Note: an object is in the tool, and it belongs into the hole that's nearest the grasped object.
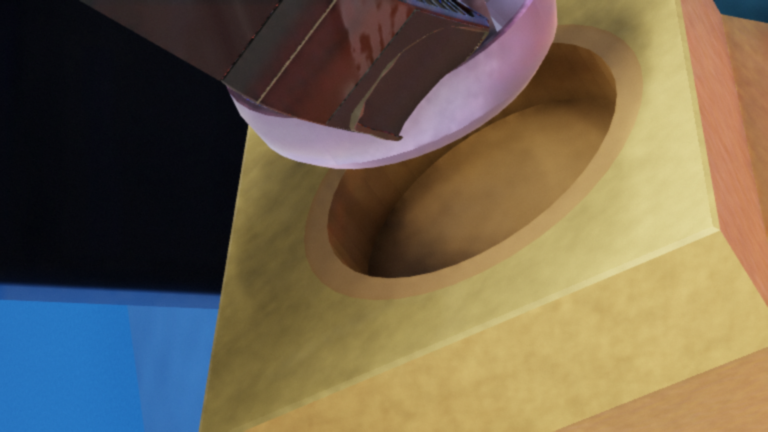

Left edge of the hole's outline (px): [332, 250]
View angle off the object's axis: 61°
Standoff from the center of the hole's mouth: 20.3 mm

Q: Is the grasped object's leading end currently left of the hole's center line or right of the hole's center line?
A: Left

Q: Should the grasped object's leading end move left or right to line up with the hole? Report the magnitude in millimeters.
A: Right, 0.6 mm
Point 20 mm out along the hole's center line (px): [416, 81]
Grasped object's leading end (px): [411, 81]
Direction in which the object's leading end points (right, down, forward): [0.36, 0.76, 0.54]
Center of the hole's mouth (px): [467, 155]
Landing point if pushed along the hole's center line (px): [464, 156]
